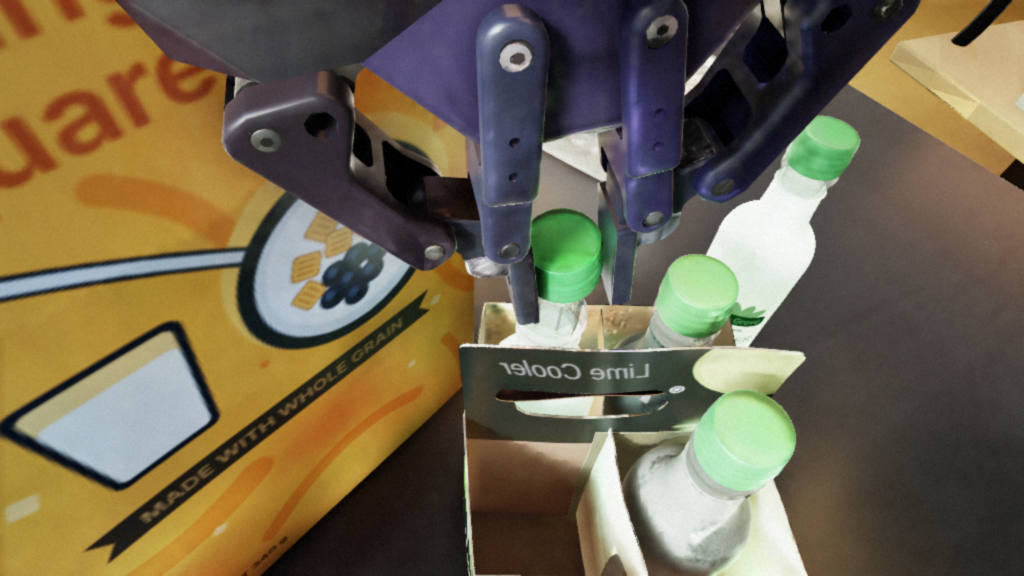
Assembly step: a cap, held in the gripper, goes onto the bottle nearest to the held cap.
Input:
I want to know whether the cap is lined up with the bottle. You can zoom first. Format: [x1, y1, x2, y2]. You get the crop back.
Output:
[510, 200, 630, 320]
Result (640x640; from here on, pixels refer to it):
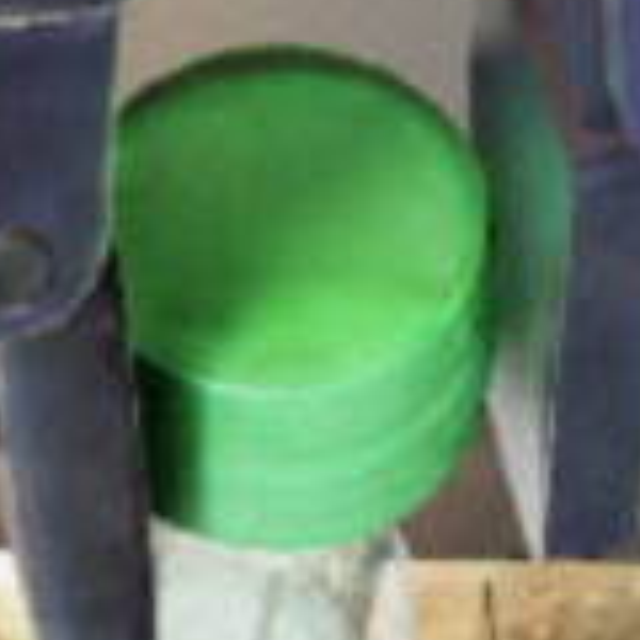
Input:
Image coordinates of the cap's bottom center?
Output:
(278,377)
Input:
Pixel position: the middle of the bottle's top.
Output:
(253,449)
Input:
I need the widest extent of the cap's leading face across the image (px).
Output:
415 px
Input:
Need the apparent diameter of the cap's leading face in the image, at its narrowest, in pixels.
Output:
354 px
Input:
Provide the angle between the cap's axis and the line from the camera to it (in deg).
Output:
33°
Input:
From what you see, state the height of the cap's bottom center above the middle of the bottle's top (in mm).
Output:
7.4 mm
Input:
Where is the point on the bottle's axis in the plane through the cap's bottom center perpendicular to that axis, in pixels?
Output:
(268,375)
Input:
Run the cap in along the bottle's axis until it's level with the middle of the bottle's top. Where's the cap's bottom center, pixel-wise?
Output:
(263,452)
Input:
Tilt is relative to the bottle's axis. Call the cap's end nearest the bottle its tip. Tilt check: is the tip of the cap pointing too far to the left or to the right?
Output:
right
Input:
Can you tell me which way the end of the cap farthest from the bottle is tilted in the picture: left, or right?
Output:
Left
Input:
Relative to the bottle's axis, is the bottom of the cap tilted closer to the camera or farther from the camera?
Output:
farther
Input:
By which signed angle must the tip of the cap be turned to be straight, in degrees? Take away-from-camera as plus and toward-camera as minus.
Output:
-8°
